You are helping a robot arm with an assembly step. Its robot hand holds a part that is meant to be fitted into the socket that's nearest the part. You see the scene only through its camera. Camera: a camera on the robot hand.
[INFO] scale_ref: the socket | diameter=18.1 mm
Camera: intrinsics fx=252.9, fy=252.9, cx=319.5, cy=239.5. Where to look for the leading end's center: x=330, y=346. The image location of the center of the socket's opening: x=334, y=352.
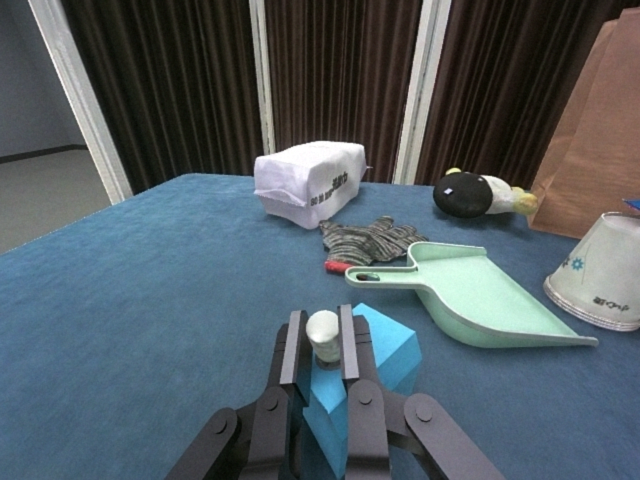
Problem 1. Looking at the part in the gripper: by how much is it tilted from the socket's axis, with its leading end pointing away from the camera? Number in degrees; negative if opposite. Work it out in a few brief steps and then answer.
If it were straight, the part would be seen about 48° from end-on
It's seen about 29° from end-on
Its tail end leans 48 - 29 = 19° toward the camera, so its leading end points away from the camera
So: 19
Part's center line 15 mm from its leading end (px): x=325, y=332
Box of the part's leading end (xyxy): [315, 331, 347, 363]
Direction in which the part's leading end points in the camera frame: [0.21, 0.75, 0.63]
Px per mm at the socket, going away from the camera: 1.4
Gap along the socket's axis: 5.1 mm
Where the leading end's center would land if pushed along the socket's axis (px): x=333, y=353
